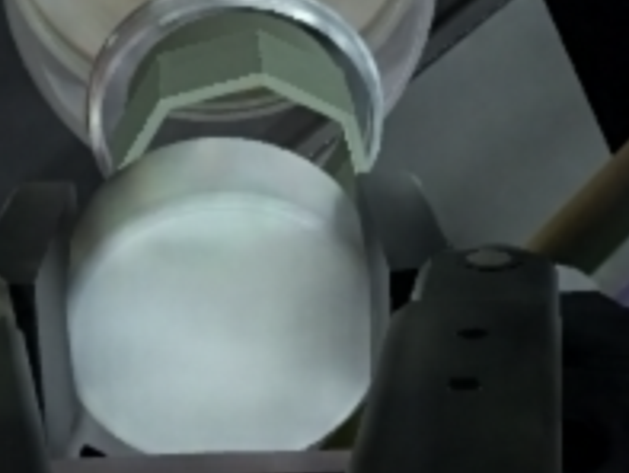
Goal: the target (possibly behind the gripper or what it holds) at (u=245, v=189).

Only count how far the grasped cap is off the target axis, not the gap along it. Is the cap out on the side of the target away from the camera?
Yes
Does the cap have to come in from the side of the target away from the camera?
Yes
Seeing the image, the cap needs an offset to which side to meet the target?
The right
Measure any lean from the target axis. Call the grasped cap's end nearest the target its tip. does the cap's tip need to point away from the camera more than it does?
no
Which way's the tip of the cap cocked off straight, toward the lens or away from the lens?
Away
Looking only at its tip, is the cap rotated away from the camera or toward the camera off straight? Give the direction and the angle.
Away from the camera, 5.0°
